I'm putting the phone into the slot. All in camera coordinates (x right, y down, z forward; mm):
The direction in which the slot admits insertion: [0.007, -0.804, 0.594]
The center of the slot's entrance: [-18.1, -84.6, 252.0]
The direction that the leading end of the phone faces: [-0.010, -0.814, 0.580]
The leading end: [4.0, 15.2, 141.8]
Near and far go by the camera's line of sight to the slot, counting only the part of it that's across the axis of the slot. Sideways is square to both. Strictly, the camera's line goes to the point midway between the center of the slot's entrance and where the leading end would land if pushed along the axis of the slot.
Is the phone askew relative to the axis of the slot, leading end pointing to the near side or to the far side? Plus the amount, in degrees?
1 degree to the near side
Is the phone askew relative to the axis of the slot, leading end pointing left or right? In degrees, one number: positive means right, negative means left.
-1
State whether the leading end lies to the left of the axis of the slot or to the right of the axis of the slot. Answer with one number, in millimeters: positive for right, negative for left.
21.5
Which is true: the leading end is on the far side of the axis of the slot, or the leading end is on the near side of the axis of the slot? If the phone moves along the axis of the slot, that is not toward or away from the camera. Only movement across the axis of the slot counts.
near side
